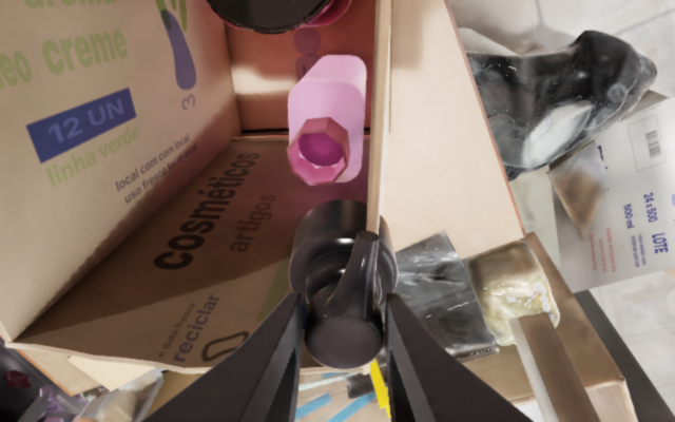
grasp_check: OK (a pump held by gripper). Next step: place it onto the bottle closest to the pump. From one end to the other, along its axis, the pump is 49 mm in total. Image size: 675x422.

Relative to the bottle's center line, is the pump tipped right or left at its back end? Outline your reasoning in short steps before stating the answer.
Leading end at (342, 242)
30 mm back along its center line: (343, 295)
If it were straight, that would be at (335, 297)
The difference has a component of 7.7 px right
At about 3.31 px/mm, that's 7.7 / 3.31 = 2.3 mm
Its back end leans asin(2.3 / 30) = 4° that way, so its leading end points left
=> Right
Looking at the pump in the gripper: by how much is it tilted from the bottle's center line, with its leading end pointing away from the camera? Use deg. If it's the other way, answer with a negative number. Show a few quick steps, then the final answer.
If it were straight, the pump would be seen about 34° from end-on
It's seen about 32° from end-on
Its back end leans 34 - 32 = 2° towards the camera, so its leading end points away from the camera
=> 2
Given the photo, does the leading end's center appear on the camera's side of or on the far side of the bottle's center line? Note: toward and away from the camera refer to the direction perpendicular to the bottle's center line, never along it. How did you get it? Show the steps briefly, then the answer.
Leading end at (342, 242), bottle at (317, 158)
Gap along the axis ≈ 54.1 mm
Pushed straight on, it lands at (351, 179)
Its miss has a component of 12.8 px away from the camera
Scale that way ≈ 1.93 px/mm
Offset = 12.8 / 1.93 = 6.6 mm
=> Far side
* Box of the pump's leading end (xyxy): [294, 199, 390, 280]
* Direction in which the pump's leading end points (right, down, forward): [0.00, -0.47, 0.88]
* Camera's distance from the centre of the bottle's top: 19.5 cm
